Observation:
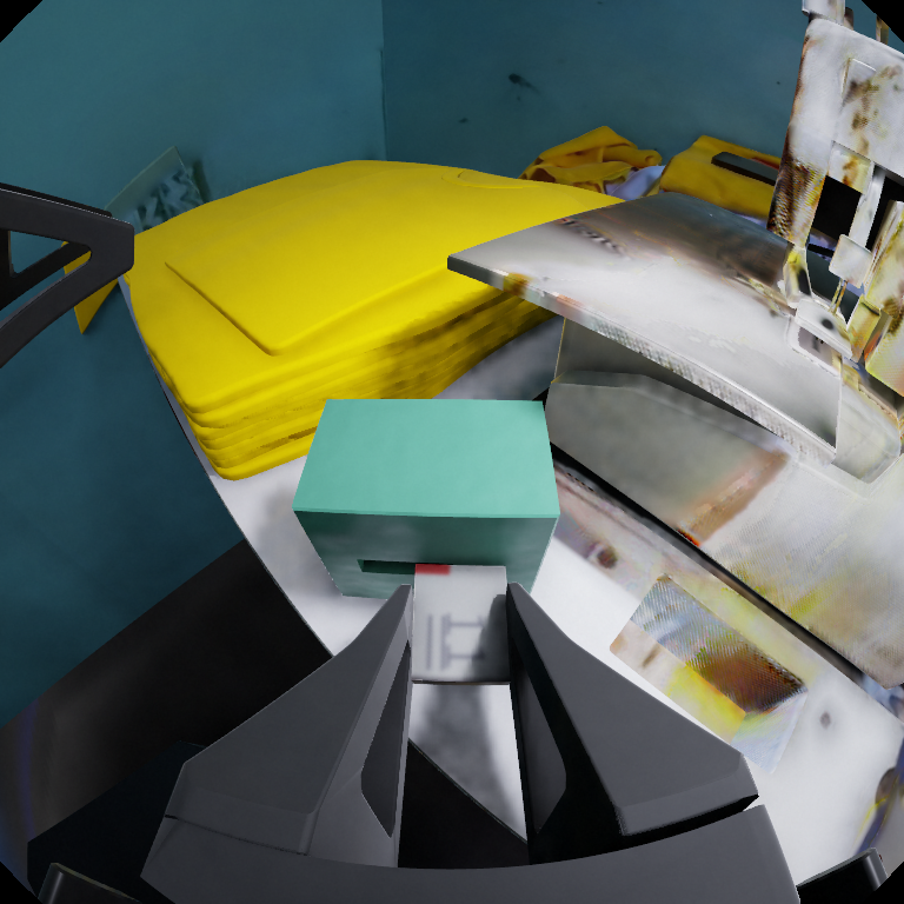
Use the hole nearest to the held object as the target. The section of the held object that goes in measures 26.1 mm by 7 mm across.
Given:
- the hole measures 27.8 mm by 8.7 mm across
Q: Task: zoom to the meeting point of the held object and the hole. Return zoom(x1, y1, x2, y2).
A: zoom(310, 530, 620, 840)
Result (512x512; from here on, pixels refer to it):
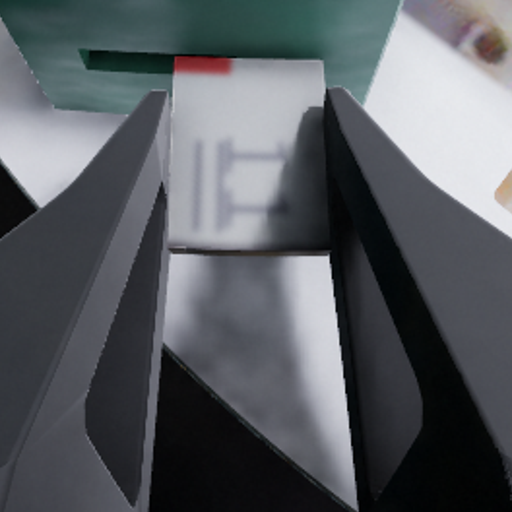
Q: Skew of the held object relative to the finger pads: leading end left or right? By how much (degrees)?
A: right, 2°
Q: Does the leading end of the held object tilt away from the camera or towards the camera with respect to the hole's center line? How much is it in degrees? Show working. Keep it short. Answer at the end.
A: If it were straight, the held object would be seen about 64° from end-on
It's seen about 68° from end-on
Its rear end leans 68 - 64 = 4° away from the camera, so its leading end points towards the camera
Final answer: towards, 4°
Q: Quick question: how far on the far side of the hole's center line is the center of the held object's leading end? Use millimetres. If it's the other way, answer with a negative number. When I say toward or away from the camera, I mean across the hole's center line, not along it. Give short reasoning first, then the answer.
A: Leading end at (248, 65), hole at (158, 63)
Gap along the axis ≈ 0.5 mm
Pushed straight in, it lands at (248, 62)
Its miss has a component of 6.8 px towards the camera
Scale that way ≈ 2.44 px/mm
Offset = 6.8 / 2.44 = 2.8 mm
Final answer: -2.8
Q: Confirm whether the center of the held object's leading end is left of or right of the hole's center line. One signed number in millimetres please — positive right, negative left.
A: 15.7
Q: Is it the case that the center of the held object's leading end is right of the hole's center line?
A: yes
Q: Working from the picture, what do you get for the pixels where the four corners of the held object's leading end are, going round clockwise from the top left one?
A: (173, 54), (323, 58), (319, 73), (176, 70)
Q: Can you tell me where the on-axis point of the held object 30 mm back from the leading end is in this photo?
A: (244, 236)
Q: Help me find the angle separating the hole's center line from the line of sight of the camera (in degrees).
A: 65°
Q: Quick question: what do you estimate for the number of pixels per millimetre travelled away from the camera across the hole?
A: 2.4
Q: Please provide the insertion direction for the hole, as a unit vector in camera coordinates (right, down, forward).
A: [0.03, -0.75, 0.66]
